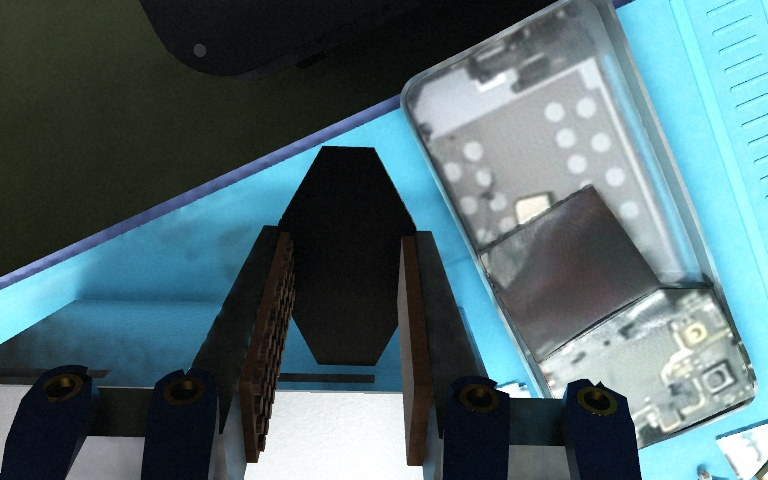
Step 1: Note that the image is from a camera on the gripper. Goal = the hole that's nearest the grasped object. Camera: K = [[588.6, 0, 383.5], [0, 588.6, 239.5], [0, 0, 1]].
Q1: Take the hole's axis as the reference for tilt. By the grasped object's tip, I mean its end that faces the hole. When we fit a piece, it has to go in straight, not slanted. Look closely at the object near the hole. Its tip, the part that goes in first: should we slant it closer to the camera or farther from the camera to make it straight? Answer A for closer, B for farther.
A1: A
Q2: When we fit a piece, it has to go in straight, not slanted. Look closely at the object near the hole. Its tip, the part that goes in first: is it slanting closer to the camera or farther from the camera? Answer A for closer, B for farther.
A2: B
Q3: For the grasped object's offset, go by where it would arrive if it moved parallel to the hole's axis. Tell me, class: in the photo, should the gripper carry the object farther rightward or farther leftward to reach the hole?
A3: It should carry it farther leftward.
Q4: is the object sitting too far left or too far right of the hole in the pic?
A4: too far right
